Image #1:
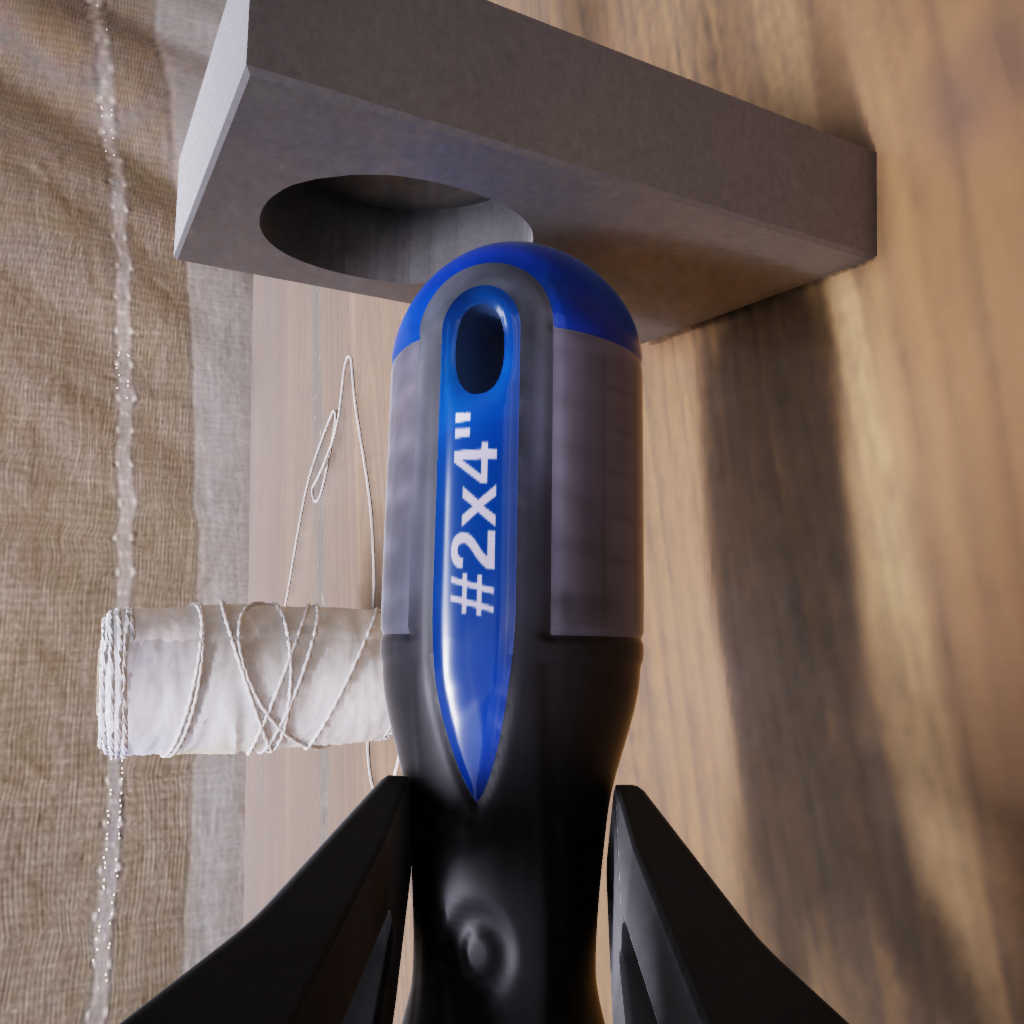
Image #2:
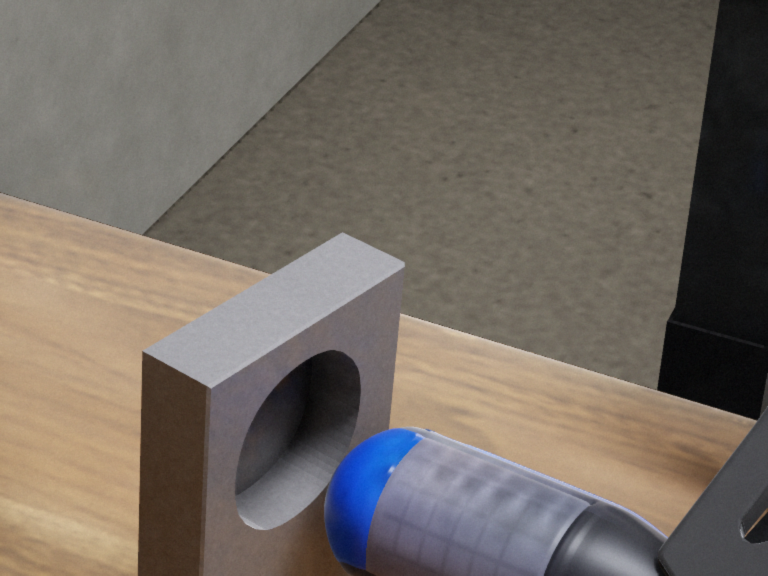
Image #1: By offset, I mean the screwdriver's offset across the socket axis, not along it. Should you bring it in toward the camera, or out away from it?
Out away from it
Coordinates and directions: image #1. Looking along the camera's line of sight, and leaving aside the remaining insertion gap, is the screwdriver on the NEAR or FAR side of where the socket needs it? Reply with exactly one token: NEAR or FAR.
NEAR
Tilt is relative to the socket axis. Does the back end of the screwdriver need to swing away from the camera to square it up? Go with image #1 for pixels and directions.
Yes
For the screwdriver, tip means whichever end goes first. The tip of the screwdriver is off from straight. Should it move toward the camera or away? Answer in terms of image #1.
toward
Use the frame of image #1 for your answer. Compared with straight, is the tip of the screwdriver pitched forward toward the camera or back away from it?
The tip is pitched back away from the camera.
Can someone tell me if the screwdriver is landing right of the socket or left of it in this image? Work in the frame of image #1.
It's landing right of it.
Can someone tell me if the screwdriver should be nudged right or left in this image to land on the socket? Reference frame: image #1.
It should be nudged left.
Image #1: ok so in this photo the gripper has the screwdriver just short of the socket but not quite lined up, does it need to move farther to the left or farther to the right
farther to the left
